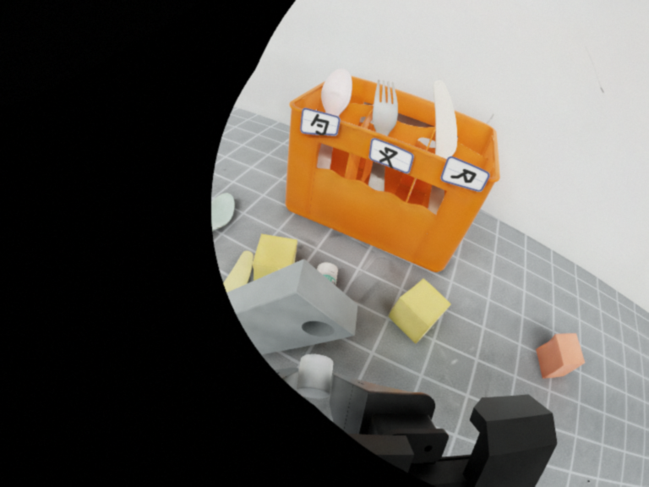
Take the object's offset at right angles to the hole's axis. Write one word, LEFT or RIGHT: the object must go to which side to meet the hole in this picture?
LEFT
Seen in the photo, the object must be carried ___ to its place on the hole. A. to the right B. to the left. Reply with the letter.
B
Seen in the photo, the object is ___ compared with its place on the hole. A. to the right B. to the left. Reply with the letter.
A
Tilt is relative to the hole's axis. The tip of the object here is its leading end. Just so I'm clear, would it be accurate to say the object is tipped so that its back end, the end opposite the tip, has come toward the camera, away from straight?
Yes
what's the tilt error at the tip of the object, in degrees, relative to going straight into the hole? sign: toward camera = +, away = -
-4°
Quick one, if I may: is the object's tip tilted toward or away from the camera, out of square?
Away
